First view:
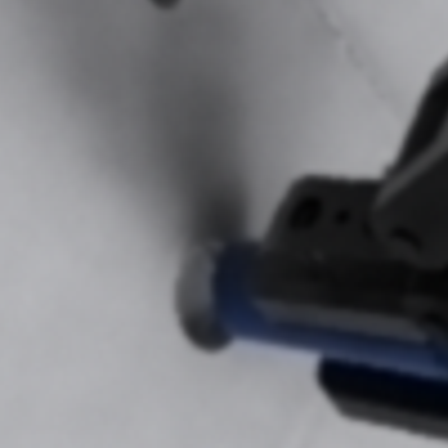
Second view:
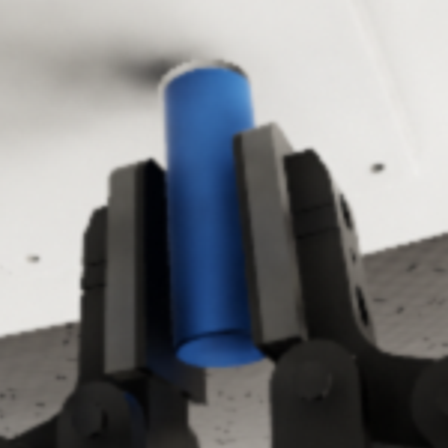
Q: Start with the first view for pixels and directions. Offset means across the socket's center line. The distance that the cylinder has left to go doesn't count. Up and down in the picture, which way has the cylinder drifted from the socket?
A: Up

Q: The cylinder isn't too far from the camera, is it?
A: Yes, it is.

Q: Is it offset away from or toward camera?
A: Away
